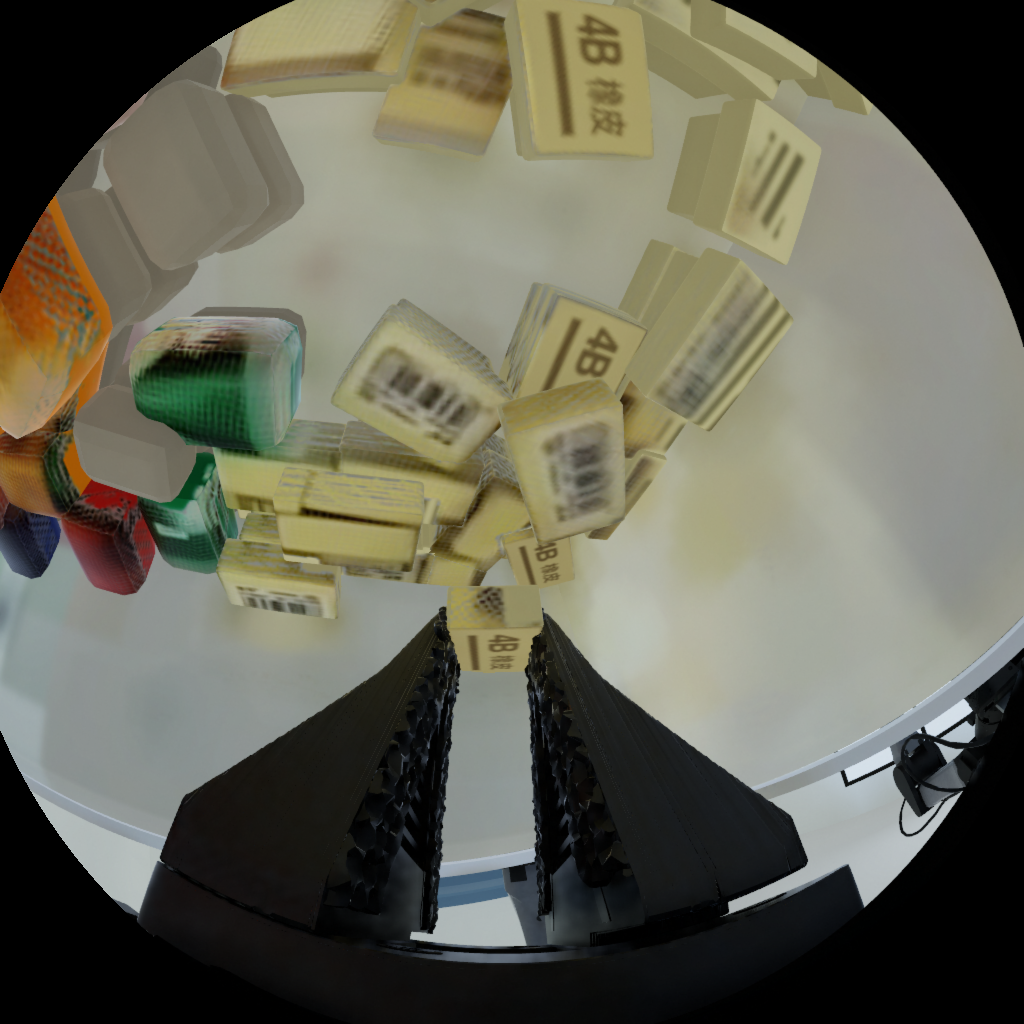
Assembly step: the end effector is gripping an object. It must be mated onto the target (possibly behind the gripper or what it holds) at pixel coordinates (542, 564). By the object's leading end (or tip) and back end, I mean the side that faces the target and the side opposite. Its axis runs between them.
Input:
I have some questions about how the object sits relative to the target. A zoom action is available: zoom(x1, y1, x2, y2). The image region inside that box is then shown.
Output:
zoom(290, 350, 650, 710)
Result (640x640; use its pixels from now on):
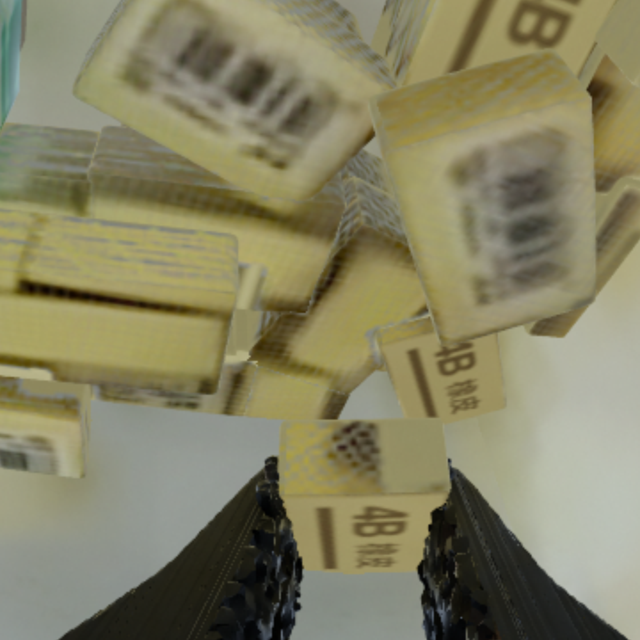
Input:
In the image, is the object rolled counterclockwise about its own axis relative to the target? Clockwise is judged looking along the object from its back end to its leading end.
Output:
no
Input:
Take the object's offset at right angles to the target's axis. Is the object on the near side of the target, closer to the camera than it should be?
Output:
Yes
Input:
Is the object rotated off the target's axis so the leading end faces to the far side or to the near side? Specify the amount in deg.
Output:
1° to the near side
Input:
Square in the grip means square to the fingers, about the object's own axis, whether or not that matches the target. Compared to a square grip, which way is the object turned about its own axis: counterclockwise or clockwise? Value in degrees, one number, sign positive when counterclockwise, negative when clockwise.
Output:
0
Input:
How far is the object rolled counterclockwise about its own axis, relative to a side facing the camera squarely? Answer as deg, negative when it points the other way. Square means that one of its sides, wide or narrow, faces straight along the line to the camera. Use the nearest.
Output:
-1
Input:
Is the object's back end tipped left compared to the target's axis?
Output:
yes
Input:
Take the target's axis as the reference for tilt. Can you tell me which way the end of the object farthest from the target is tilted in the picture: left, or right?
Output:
Left
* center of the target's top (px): (449, 381)
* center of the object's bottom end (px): (360, 471)
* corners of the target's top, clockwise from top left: (375, 345), (497, 312), (509, 409), (409, 436)
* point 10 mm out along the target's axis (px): (463, 432)
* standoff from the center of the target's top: 13.9 mm
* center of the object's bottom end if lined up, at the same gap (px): (469, 454)
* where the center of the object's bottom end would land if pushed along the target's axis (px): (348, 395)
